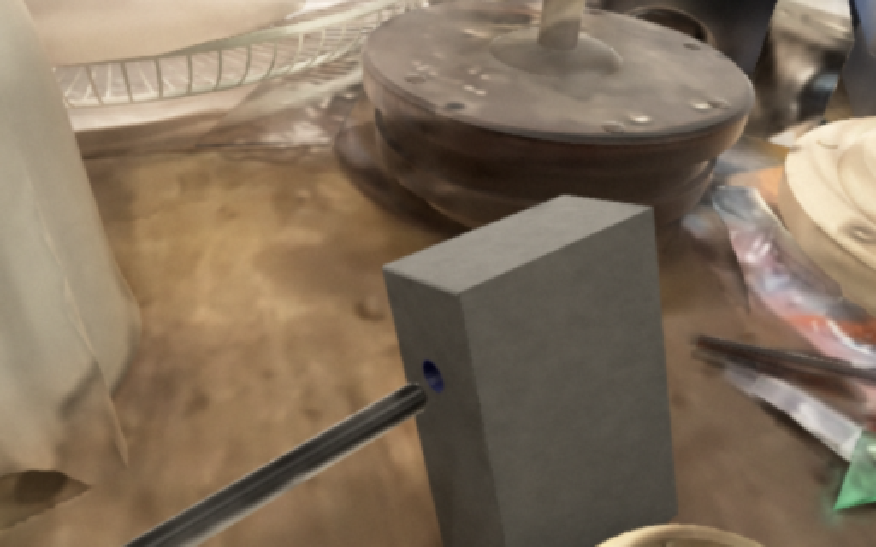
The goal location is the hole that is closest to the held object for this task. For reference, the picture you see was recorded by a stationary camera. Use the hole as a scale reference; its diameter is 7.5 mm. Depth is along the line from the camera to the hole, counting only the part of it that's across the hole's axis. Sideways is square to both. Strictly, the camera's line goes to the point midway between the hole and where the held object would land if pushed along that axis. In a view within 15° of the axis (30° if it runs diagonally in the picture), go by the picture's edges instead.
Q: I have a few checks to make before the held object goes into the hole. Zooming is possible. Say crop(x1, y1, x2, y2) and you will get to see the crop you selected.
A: crop(240, 240, 490, 490)
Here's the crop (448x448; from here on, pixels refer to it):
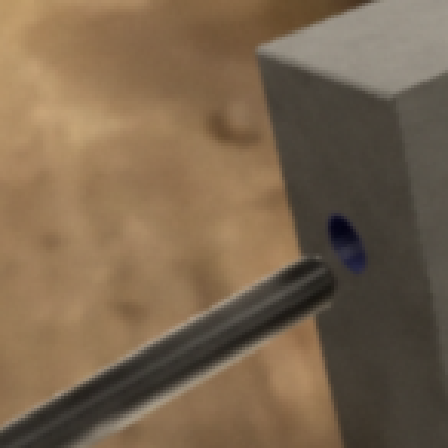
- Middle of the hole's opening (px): (347, 244)
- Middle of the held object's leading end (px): (324, 276)
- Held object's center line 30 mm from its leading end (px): (101, 405)
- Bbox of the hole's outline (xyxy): [329, 216, 365, 271]
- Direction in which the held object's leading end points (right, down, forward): [0.79, -0.39, 0.48]
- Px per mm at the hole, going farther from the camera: 3.4
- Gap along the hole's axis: 7.9 mm
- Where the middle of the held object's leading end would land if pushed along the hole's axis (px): (377, 249)
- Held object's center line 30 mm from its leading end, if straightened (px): (96, 392)
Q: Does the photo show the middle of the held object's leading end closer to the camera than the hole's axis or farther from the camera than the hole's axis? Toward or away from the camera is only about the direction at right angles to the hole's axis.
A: Closer
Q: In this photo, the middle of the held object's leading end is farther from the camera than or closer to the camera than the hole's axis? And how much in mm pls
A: Closer, 6.9 mm
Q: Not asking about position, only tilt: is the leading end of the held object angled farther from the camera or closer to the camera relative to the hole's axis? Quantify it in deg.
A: Closer, 1°
